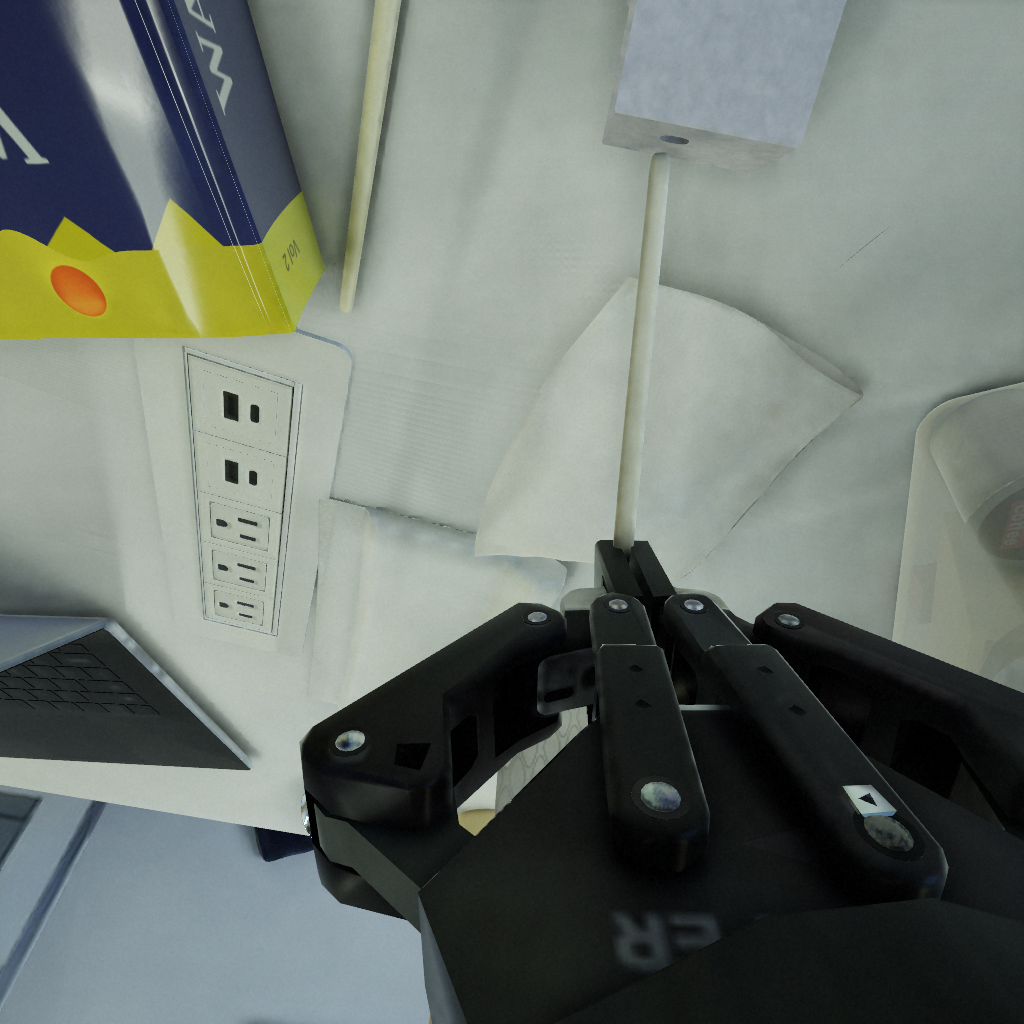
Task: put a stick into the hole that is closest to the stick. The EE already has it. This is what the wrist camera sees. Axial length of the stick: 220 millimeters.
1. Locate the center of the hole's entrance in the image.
(674, 139)

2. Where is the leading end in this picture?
(660, 153)

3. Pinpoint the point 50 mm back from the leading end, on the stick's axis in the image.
(638, 387)

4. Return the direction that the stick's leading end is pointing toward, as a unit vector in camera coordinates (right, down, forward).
[0.00, -0.90, -0.43]

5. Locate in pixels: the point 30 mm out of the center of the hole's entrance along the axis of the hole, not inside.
(636, 294)

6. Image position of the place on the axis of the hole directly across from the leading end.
(672, 149)

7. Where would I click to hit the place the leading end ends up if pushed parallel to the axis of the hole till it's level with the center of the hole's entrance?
(663, 144)

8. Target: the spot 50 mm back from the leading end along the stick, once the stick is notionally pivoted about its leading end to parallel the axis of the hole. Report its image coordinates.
(605, 386)

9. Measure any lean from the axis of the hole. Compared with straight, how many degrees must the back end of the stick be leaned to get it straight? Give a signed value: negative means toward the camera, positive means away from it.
-5.8°

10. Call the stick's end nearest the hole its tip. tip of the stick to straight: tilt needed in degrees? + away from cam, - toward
+5.8°

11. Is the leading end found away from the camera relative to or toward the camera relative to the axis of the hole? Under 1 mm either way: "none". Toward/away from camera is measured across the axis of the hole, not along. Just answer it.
Away

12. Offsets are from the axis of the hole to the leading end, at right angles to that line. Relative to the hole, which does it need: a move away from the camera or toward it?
toward

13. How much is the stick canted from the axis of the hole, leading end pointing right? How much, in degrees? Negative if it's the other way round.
-9.4

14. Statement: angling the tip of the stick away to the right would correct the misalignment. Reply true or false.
true
